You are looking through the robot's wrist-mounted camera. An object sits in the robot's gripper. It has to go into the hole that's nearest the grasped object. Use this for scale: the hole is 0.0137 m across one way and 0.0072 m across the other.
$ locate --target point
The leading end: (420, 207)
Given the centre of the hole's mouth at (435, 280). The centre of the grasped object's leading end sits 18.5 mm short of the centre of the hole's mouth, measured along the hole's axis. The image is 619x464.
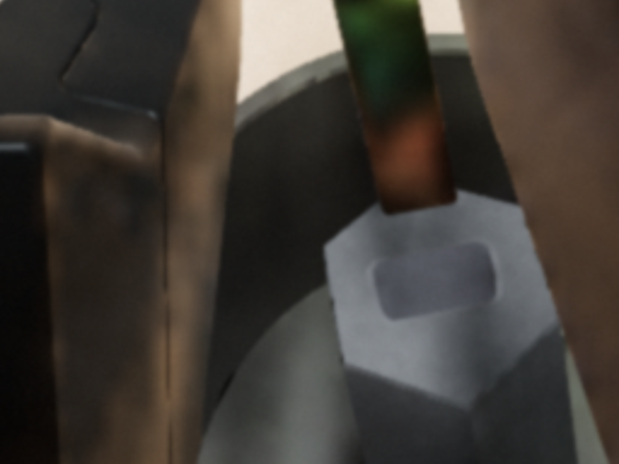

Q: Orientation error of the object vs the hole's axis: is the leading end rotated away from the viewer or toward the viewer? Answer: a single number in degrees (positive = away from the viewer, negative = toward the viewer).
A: -2
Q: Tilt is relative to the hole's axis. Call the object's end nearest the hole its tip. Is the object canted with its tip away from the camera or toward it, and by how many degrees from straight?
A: Tip toward the camera, 2°
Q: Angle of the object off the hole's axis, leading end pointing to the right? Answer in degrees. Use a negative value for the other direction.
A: 1
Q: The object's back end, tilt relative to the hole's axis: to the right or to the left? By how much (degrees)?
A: left, 1°
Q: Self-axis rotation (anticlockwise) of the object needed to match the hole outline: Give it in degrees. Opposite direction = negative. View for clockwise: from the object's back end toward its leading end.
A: 3
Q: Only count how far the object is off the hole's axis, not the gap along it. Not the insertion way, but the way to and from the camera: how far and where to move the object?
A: 4.7 mm farther from the camera
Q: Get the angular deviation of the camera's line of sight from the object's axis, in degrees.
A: 40°
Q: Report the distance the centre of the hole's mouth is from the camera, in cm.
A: 15.9 cm
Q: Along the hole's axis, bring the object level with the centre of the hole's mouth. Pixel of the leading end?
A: (441, 321)
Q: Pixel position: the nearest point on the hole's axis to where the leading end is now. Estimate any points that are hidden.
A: (414, 168)
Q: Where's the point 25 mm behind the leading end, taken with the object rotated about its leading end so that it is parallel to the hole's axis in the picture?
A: (387, 29)
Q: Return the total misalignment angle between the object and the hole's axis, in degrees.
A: 3°
